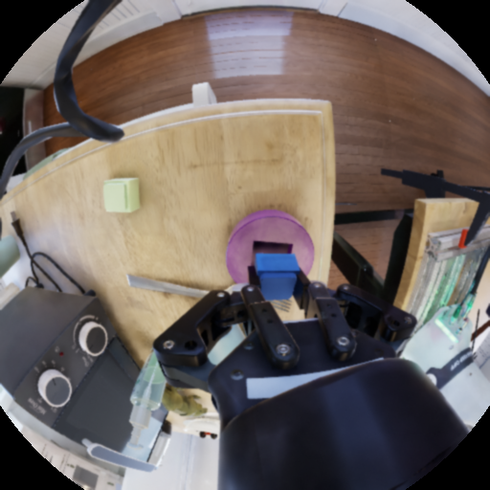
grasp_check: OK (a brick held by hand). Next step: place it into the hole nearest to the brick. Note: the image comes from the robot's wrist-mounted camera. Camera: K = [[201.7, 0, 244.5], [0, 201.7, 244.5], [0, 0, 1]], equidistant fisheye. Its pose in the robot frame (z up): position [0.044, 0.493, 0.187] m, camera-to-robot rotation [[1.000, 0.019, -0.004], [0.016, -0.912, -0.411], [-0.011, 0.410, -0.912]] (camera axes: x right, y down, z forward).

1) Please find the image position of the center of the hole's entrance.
(271, 260)
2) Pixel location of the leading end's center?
(272, 268)
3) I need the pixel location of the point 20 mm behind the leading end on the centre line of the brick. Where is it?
(276, 286)
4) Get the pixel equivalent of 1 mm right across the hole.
1.1
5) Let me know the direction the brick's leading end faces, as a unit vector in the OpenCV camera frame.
[-0.04, -0.61, 0.79]
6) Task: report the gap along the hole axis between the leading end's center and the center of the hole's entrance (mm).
18.1 mm
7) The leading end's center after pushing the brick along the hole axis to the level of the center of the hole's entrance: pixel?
(270, 258)
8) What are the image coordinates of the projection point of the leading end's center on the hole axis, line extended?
(273, 270)
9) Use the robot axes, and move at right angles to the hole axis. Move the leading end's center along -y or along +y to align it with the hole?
-y
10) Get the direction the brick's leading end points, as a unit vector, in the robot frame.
[-0.05, 0.23, -0.97]
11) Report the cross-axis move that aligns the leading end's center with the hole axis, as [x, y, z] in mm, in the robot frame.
[0.4, -2.3, 0.0]
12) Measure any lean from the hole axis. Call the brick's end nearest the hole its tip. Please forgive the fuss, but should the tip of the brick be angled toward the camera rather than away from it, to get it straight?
No
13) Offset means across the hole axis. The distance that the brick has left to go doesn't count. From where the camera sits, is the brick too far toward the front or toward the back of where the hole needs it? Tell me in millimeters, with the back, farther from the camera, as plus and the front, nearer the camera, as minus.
-2.3 mm
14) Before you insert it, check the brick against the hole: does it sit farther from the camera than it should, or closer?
Closer
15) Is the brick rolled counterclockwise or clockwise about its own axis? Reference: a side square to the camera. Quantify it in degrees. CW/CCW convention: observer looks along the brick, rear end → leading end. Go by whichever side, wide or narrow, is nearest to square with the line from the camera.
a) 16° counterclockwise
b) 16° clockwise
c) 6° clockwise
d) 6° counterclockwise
b
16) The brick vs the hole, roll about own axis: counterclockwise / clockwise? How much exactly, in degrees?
counterclockwise, 2°
